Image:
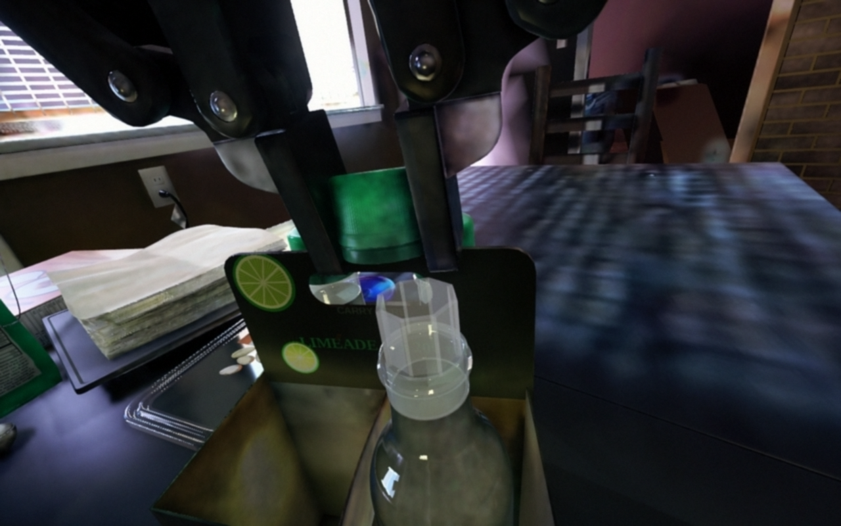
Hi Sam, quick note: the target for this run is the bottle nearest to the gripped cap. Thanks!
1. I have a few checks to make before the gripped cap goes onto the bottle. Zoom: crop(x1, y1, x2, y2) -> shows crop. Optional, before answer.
crop(220, 130, 500, 410)
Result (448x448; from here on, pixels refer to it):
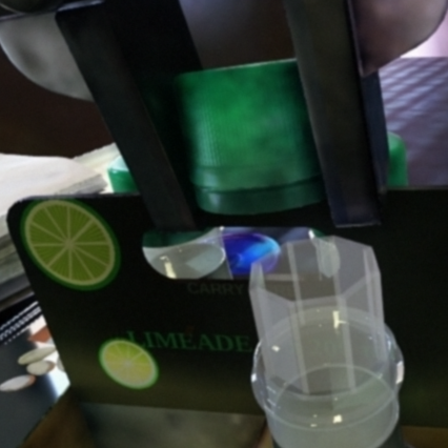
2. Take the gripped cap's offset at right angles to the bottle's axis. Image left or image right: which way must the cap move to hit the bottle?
Image right
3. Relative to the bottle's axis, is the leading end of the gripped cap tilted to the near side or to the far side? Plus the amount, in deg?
Near side, 7.6°
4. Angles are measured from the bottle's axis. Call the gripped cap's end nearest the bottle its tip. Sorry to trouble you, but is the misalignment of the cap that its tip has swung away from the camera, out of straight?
No
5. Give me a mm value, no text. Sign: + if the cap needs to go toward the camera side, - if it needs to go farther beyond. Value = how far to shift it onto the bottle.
12
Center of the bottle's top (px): x=312, y=267
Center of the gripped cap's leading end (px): x=273, y=190
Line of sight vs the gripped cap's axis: 75.8°
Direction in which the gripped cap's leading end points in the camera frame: [0.12, 0.95, 0.30]
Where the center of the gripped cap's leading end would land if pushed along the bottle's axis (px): x=280, y=236
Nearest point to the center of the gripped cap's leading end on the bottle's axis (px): x=305, y=216
